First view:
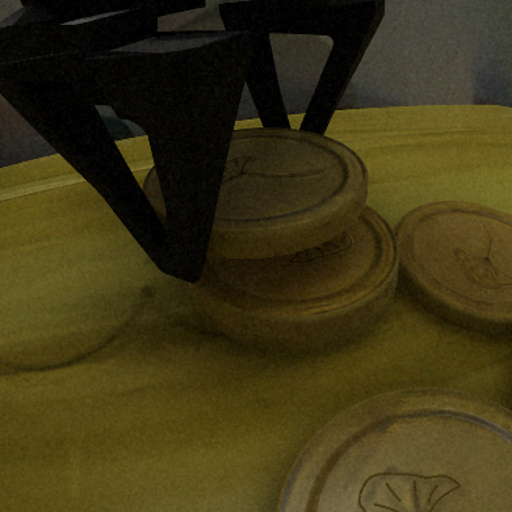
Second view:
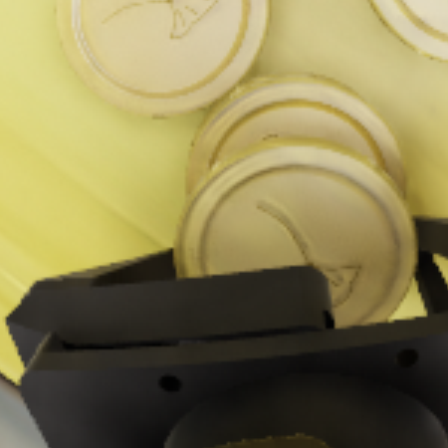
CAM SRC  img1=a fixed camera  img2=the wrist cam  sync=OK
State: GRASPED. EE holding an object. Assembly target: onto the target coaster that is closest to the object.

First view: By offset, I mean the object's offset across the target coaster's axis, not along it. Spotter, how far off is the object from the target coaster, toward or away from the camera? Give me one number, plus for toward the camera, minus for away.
-9.4 mm
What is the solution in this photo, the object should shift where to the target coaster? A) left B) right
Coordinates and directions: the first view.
B
